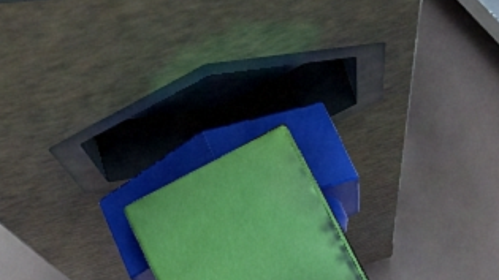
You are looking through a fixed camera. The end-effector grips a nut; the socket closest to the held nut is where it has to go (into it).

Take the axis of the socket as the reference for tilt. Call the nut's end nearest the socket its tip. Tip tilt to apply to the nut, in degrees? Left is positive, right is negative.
-6.7°

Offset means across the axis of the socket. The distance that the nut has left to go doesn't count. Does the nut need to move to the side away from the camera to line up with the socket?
No

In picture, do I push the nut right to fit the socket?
Yes
